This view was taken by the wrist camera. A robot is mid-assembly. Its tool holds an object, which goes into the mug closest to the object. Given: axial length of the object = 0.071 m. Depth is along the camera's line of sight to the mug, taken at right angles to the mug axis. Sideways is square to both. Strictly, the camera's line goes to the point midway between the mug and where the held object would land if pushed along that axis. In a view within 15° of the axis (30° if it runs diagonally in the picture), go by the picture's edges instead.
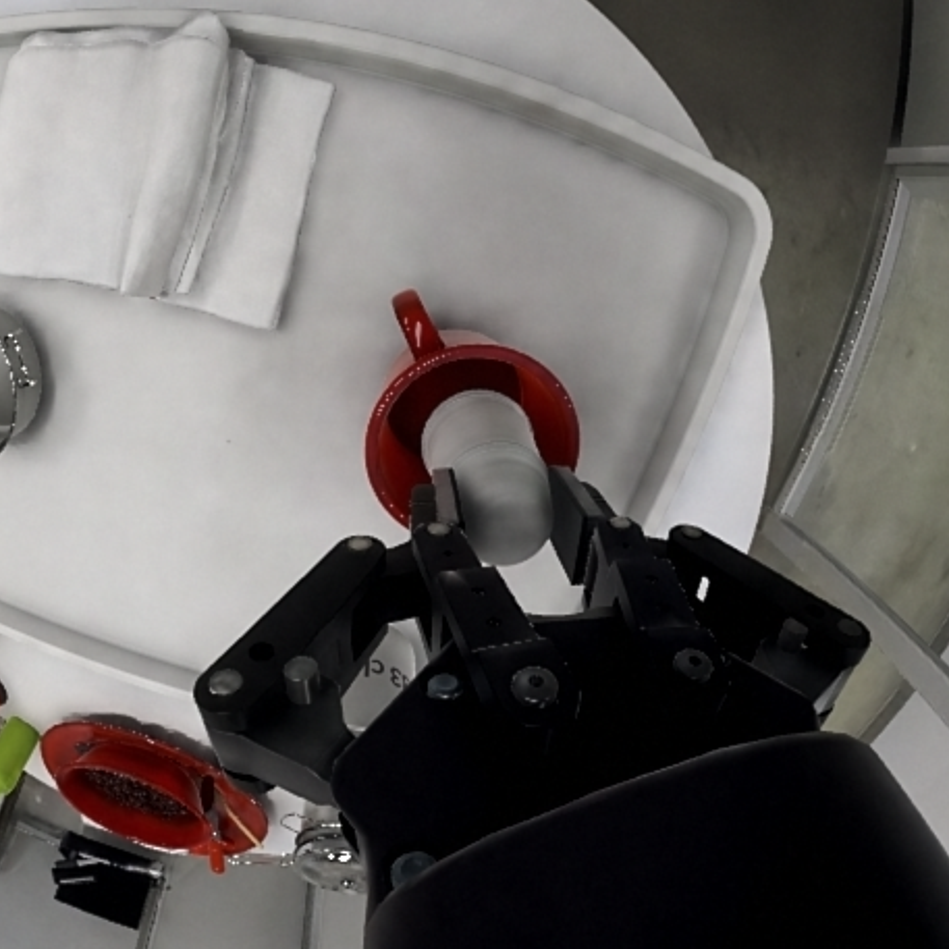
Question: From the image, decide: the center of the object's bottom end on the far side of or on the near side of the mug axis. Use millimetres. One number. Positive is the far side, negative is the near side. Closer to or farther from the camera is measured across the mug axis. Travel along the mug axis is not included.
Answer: -5.4
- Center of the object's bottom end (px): (477, 443)
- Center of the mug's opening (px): (476, 454)
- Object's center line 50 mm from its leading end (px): (499, 498)
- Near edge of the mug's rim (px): (439, 364)
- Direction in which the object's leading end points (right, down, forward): [-0.02, -0.36, 0.93]
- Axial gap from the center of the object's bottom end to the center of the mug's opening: 2.4 mm
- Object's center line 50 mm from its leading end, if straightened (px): (500, 500)
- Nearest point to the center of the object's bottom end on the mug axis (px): (477, 456)
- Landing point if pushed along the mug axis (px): (476, 441)
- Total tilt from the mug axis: 1°
